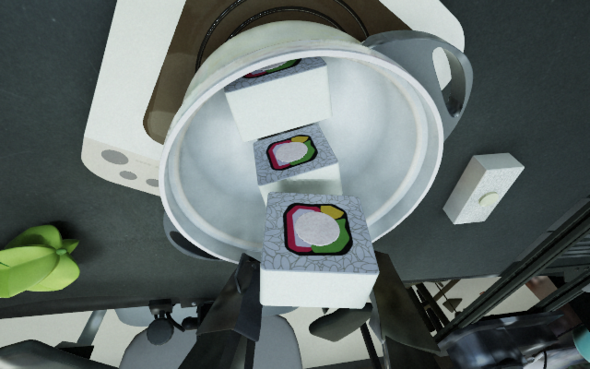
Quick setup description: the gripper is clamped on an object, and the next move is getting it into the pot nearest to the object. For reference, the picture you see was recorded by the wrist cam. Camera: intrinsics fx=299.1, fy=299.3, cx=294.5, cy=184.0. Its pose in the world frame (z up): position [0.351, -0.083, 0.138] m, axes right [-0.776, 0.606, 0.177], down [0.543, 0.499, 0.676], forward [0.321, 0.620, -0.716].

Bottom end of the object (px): [311, 212]
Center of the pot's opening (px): [308, 191]
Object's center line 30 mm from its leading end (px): [315, 273]
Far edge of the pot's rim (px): [328, 259]
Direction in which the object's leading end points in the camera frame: [-0.01, -0.63, 0.77]
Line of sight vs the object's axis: 45°
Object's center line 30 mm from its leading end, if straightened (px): [329, 275]

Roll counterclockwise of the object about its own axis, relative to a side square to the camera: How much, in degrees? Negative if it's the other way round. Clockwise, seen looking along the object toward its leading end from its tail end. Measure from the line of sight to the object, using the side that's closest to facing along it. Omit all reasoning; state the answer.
-10

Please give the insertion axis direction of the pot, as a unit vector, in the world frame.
[0.00, 0.00, -1.00]

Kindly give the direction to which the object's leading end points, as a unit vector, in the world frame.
[-0.09, 0.16, -0.98]

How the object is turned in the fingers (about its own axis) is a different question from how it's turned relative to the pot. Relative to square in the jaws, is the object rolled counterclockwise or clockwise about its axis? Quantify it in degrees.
Clockwise, 16°

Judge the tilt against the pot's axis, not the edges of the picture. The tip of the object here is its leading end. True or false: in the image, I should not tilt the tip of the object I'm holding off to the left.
False

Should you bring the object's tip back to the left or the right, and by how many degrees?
The left, 8°

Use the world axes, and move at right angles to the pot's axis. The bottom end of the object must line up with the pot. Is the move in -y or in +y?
-y

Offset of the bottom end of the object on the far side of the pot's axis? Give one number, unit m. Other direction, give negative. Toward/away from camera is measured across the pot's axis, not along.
0.0075

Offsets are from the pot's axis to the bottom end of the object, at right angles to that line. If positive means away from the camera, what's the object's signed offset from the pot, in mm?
+7.5 mm

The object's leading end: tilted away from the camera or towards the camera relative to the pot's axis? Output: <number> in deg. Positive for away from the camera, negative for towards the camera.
6

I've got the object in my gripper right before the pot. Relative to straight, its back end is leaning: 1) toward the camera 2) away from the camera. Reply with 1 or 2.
1
